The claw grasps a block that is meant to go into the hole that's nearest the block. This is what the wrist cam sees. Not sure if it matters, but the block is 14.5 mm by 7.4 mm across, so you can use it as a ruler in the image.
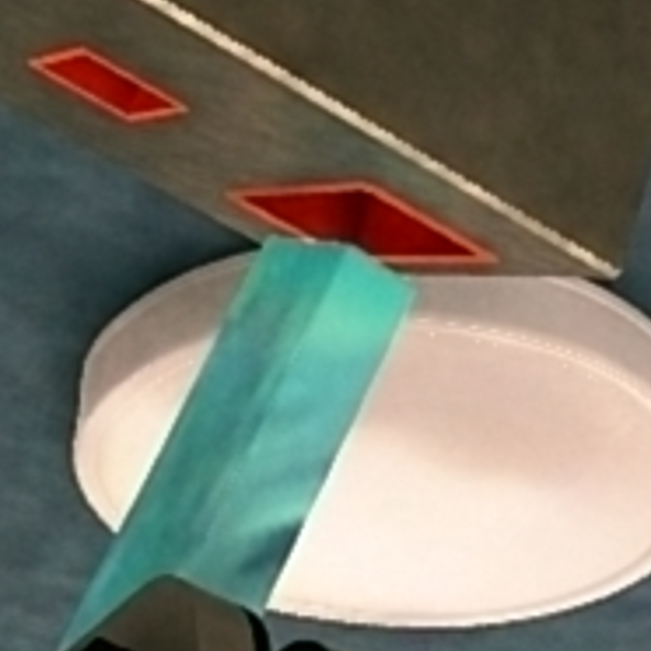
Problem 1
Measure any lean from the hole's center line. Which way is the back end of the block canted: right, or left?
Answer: It's canted left.

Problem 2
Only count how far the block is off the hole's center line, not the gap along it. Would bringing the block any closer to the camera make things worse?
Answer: Yes

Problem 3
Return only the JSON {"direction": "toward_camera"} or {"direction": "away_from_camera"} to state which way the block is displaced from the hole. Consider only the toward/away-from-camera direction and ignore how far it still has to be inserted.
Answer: {"direction": "toward_camera"}

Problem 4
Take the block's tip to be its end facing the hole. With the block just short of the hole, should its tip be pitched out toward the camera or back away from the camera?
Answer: Back away from the camera

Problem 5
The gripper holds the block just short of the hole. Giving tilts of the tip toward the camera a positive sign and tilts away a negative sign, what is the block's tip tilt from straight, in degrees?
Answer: +3°

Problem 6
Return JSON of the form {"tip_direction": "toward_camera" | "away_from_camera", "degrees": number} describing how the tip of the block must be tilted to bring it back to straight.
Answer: {"tip_direction": "away_from_camera", "degrees": 3}
